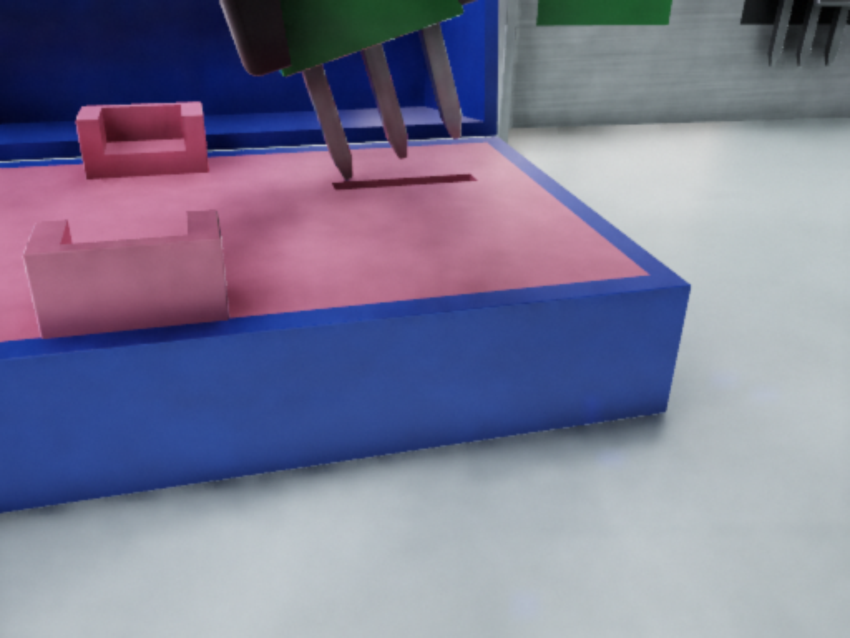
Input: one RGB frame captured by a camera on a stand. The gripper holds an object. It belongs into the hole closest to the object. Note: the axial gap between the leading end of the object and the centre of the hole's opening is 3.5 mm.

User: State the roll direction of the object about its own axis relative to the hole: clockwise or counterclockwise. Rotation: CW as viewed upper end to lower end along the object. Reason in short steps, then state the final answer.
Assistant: Across its lower end, its midline runs from [344, 180] to [461, 136]
Matched to the hole, that would run from [343, 179] to [461, 136]
So it's rolled about 2° counterclockwise
=> Counterclockwise
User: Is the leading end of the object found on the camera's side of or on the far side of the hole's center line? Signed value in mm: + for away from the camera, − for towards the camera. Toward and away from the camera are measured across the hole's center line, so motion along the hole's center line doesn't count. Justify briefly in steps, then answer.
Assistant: Lower end at [403, 158], hole at [405, 181]
Gap along the axis ≈ 3.5 mm
Pushed straight in, it lands at [403, 177]
Its miss has a component of 4.0 px away from the camera
Scale that way ≈ 1.85 px/mm
Offset = 4.0 / 1.85 = 2.2 mm
=> 2.2
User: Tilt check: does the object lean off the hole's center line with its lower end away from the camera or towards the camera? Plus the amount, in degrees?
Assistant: 4° away
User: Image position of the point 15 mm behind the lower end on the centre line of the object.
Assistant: [378, 72]
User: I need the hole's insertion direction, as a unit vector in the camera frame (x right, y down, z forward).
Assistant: [-0.03, 0.88, 0.47]
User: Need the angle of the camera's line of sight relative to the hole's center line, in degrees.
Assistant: 72
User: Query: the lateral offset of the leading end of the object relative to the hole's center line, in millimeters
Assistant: 2.2
